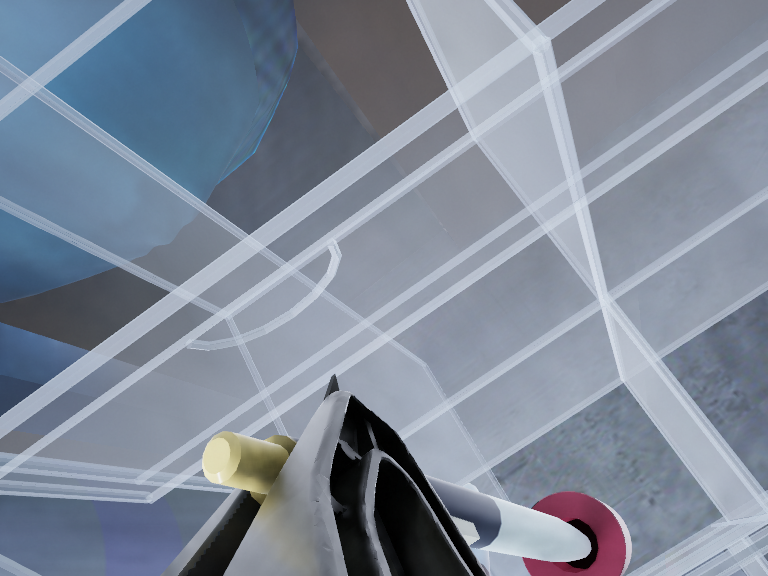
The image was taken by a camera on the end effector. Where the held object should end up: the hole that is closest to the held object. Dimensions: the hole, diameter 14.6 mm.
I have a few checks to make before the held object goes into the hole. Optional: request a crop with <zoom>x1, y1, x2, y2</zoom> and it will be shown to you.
<zoom>510, 436, 650, 576</zoom>
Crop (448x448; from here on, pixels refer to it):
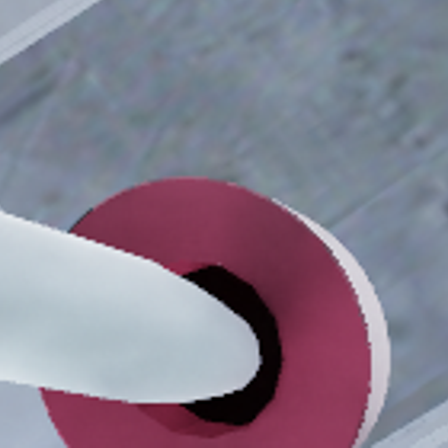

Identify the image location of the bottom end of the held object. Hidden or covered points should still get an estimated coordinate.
x=245, y=358

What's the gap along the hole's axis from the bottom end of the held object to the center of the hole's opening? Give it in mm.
Can't tell exactly when looking along the axis: roughly 0 to 4 mm. A side view would settle it.

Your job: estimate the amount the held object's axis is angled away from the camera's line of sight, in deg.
17

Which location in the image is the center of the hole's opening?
x=196, y=348

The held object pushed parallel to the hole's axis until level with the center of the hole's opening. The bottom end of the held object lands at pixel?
x=246, y=357

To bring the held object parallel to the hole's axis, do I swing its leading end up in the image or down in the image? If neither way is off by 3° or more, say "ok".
Up

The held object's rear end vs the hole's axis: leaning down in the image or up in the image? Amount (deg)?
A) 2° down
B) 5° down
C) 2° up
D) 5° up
D

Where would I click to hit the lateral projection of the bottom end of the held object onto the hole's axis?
x=195, y=348

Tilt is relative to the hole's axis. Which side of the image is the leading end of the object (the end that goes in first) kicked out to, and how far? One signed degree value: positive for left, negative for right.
-11°

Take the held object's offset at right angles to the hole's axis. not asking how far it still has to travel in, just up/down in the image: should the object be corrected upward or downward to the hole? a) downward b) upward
b

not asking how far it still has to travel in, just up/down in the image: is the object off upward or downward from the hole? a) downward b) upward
a

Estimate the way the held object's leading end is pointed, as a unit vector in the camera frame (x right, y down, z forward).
[0.52, 0.36, 0.78]
